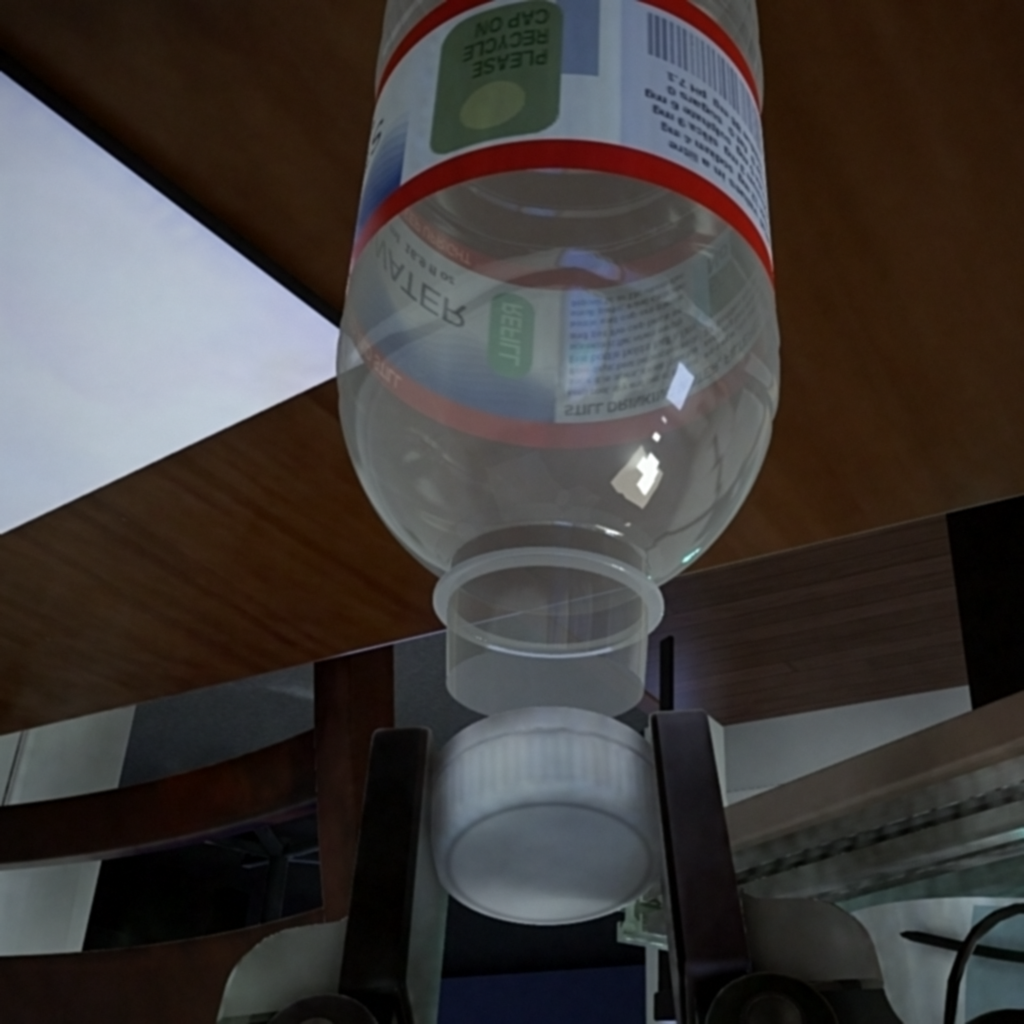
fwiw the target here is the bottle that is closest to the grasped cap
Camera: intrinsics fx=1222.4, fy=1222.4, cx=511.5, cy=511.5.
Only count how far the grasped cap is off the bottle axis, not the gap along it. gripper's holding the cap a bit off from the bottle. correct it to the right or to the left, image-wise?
to the left
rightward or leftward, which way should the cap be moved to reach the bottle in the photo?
leftward
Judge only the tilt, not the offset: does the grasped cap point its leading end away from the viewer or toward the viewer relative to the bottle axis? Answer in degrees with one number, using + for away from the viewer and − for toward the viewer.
18.8
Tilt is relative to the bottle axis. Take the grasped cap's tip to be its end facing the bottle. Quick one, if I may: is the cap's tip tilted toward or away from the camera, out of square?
Away
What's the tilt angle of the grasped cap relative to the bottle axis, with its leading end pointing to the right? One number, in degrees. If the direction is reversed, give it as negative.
-3.2
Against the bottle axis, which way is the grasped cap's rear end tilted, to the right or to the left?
Right
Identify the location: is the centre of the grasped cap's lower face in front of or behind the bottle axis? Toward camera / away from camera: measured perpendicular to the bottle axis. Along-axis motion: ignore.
Behind
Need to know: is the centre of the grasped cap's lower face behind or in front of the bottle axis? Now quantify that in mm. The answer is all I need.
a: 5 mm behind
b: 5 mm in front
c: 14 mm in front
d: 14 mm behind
a
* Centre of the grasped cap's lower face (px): (546, 782)
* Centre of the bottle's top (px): (544, 689)
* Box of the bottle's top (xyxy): [445, 646, 645, 725]
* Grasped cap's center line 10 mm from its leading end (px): (548, 852)
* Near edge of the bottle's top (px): (546, 646)
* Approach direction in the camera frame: [0.05, -0.86, 0.51]
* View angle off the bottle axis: 67.3°
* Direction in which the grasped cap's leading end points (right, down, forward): [-0.01, -0.65, 0.76]
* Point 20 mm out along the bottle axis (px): (538, 850)
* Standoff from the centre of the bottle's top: 10 mm
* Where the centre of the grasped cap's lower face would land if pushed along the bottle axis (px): (549, 703)
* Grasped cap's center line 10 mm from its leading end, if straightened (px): (543, 864)
